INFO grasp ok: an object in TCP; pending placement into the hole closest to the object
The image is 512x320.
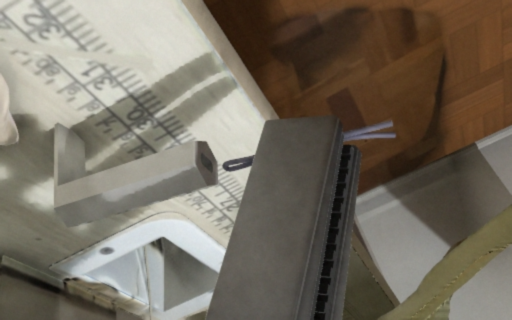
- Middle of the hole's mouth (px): [206, 163]
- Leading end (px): [223, 168]
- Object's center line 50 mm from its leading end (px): [390, 126]
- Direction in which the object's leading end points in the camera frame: [-0.88, 0.22, 0.43]
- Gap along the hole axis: 3.9 mm
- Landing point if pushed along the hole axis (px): [211, 171]
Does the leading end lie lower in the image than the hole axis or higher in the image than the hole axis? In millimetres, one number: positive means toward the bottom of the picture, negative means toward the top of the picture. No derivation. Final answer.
2.9
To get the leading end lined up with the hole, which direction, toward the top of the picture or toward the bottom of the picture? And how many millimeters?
Up, 2.9 mm
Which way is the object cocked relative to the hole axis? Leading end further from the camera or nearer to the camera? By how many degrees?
Further, 7°
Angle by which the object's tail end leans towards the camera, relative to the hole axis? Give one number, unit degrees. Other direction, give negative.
7
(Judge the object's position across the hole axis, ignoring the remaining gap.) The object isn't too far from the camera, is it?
Yes, it is.
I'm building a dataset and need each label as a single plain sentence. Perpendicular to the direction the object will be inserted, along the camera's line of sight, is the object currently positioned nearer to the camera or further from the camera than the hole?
It is positioned further from the camera.
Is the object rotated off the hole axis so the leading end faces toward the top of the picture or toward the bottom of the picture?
Up
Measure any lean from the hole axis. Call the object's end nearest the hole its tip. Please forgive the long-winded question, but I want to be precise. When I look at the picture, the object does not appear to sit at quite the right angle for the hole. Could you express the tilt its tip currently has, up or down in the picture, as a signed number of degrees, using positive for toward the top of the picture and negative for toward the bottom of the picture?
+2°
